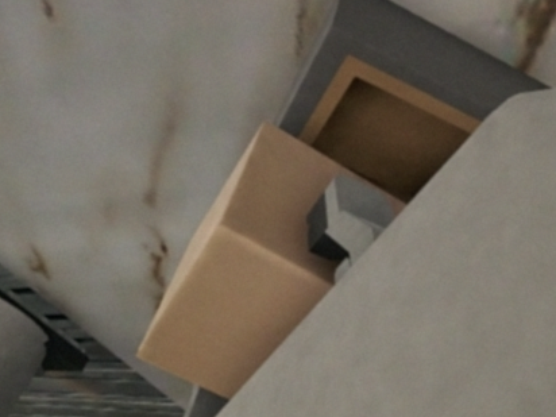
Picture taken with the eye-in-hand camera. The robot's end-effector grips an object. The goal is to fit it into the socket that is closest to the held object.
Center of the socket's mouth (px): [387, 171]
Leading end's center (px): [297, 225]
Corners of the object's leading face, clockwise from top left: [264, 118], [414, 208], [322, 308], [191, 239]
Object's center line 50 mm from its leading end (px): [274, 324]
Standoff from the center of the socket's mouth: 30 mm
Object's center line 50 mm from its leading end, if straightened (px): [265, 346]

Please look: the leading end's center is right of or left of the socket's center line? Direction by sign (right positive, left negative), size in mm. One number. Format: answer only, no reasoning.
-30

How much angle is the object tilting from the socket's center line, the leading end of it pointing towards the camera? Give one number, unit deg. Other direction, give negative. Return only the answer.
-14

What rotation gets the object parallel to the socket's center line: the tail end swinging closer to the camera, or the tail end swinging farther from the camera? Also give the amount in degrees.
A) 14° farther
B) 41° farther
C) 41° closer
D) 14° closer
A

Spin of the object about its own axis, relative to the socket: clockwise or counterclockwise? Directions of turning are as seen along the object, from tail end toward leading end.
Clockwise

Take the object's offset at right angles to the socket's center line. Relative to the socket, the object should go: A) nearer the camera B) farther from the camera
A

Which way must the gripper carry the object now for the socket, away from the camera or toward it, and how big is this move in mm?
Toward the camera, 6 mm.

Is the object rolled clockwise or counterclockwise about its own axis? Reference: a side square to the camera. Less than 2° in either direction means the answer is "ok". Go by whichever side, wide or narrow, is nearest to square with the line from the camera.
Clockwise
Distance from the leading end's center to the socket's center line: 30 mm
